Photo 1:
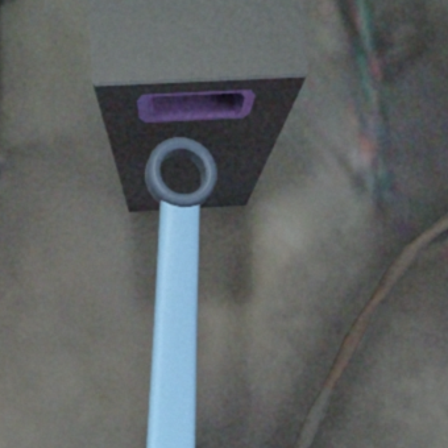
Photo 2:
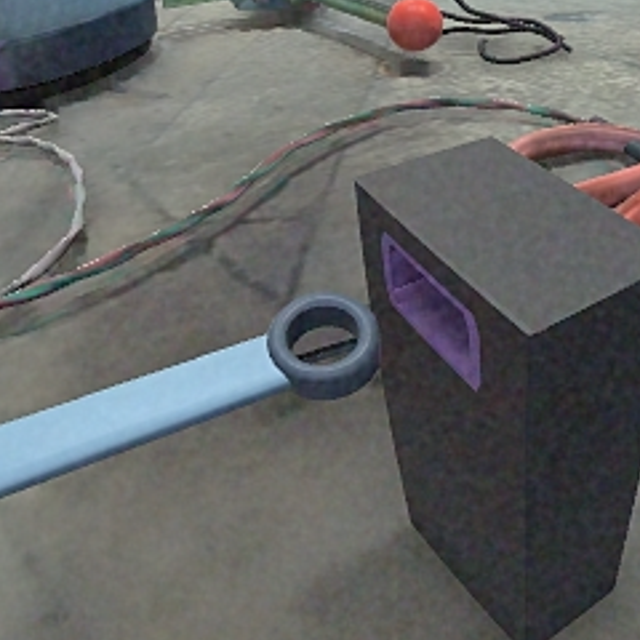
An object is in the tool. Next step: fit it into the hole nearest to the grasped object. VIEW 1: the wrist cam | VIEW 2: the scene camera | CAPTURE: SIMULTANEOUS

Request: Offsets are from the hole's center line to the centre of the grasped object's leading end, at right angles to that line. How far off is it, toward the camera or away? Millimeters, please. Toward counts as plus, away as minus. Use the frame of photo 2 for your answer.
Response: -3.5 mm
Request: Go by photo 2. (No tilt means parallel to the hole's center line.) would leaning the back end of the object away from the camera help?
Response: no
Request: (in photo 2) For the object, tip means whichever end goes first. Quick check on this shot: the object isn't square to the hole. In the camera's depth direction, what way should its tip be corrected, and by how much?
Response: Away from the camera, 5°
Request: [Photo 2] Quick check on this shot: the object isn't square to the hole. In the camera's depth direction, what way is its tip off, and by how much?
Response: Toward the camera, 5°
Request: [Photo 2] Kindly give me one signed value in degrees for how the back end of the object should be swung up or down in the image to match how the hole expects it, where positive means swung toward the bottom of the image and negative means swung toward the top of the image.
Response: +4°
